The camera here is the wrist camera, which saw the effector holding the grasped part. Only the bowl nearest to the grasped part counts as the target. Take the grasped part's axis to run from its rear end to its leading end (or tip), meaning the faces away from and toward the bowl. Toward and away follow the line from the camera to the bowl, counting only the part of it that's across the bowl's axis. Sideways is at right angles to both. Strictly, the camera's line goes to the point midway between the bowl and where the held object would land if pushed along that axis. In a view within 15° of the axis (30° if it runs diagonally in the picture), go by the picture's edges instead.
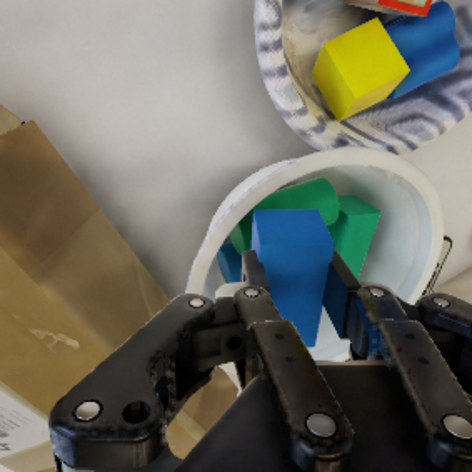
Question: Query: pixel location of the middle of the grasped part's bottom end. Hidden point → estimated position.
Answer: (280, 261)

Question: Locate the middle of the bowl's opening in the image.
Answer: (321, 282)

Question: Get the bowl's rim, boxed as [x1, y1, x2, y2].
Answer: [202, 165, 431, 369]

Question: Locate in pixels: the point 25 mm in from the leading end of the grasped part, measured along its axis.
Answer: (288, 295)

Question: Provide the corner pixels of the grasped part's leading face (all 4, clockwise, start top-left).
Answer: (253, 208), (318, 208), (302, 305), (247, 306)

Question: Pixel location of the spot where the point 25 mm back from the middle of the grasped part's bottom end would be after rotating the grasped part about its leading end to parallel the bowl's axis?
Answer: (302, 293)

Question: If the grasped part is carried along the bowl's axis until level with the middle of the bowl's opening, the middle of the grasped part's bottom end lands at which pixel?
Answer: (276, 256)

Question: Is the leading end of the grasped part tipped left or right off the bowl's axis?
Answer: Right

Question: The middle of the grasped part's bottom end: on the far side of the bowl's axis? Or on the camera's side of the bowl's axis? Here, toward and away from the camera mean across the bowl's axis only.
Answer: Camera's side

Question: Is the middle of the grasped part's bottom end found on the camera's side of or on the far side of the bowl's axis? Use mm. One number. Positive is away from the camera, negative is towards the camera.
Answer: -35

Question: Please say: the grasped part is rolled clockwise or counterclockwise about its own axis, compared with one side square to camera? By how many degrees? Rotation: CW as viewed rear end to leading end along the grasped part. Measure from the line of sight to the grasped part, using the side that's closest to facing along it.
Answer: Clockwise, 16.5°
